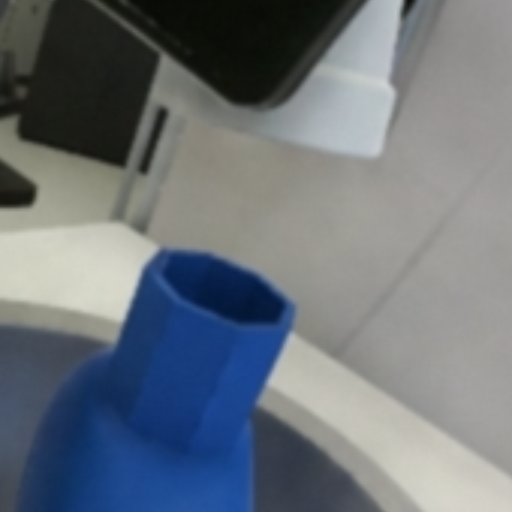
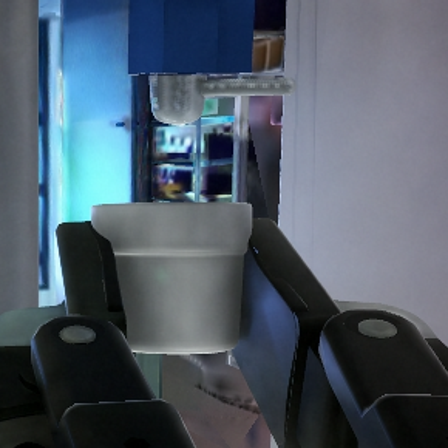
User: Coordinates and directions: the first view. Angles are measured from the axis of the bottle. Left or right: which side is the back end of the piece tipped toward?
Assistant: Left
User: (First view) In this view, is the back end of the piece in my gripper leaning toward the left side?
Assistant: Yes
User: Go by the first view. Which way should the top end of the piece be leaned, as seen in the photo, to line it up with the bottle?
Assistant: Right
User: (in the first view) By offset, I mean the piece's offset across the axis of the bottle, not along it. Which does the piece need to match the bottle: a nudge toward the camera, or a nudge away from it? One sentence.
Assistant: It needs a nudge away from the camera.
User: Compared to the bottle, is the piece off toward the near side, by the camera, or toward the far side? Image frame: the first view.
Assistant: Toward the near side, 2.4 mm.
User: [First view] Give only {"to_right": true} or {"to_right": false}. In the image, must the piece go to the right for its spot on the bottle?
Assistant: {"to_right": true}
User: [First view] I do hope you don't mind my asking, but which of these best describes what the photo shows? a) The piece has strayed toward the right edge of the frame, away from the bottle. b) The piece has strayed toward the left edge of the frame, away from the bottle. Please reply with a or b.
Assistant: b
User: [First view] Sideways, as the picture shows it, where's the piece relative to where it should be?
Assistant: Too far left
